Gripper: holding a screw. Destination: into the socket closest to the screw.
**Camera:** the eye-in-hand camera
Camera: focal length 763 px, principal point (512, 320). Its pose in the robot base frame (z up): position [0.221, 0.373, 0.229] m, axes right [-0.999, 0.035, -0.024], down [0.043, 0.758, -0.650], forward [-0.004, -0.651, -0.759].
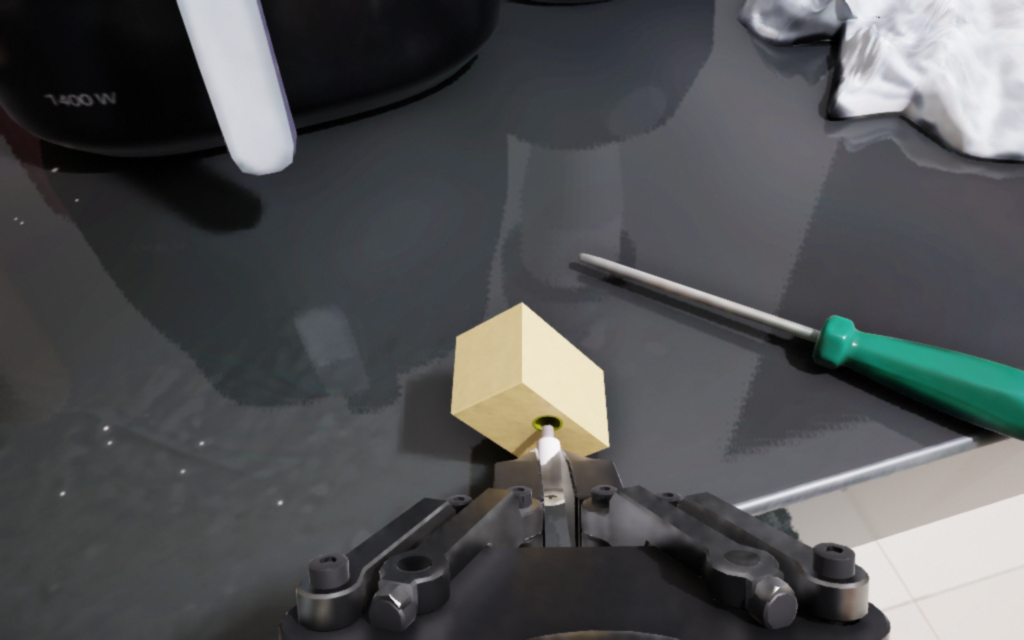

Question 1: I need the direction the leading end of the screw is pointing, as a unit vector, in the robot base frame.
[-0.03, -1.00, 0.08]
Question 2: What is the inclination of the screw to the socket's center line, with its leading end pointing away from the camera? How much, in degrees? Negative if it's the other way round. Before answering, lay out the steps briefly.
Leading end at (547, 426)
20 mm back along its center line: (550, 487)
If it were straight, that would be at (548, 485)
The difference has a component of 2.8 px away from the camera
At about 1.66 px/mm, that's 2.8 / 1.66 = 1.7 mm
Its back end leans asin(1.7 / 20) = 5° that way, so its leading end points toward the camera
Answer: -5
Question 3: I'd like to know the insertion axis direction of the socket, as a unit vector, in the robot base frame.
[-0.05, -1.00, 0.00]
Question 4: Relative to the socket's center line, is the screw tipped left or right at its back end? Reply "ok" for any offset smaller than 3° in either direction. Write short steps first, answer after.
Leading end at (547, 426)
20 mm back along its center line: (550, 487)
If it were straight, that would be at (548, 485)
The difference has a component of 1.2 px right
At about 3.43 px/mm, that's 1.2 / 3.43 = 0.3 mm
Its back end leans asin(0.3 / 20) = 1° that way, so its leading end points left
Answer: ok
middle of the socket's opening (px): (547, 423)
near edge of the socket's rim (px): (547, 416)
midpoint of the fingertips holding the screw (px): (548, 454)
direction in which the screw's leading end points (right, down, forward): [-0.01, -0.81, 0.58]
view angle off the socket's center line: 57°
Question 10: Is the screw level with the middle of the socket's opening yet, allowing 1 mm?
yes
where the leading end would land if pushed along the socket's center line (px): (547, 424)
